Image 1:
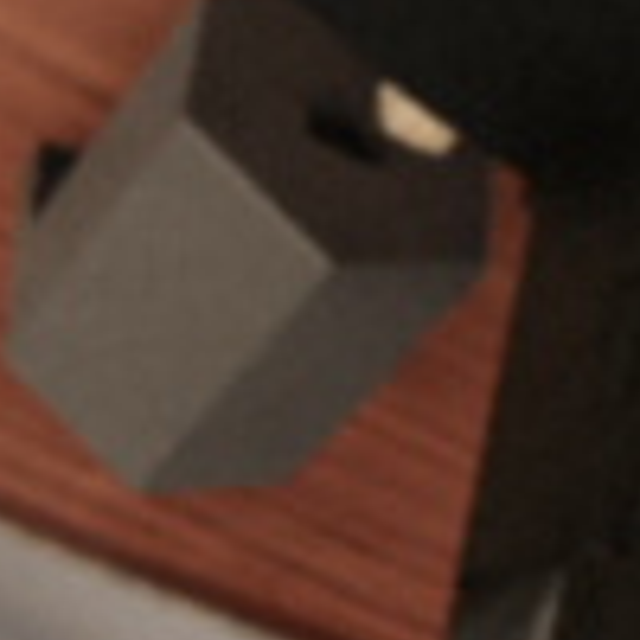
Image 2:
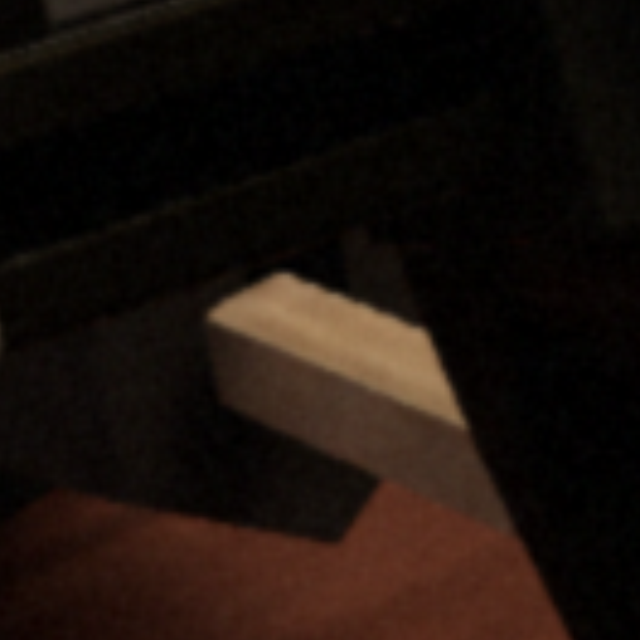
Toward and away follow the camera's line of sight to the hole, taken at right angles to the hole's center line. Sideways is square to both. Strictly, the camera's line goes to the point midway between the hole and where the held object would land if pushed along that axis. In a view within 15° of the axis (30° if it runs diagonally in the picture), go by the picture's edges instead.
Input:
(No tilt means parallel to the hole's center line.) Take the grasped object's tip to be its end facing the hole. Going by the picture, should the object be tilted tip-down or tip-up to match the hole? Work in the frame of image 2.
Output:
tip-down
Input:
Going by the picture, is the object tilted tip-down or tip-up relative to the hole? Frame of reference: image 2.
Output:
tip-up
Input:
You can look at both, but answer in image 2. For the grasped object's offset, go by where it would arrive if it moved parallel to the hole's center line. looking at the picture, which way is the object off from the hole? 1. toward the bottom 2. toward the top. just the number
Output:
1
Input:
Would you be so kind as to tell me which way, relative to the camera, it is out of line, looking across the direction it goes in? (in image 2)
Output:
Toward the camera
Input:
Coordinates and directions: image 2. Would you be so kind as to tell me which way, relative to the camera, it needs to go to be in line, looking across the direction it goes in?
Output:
Away from the camera
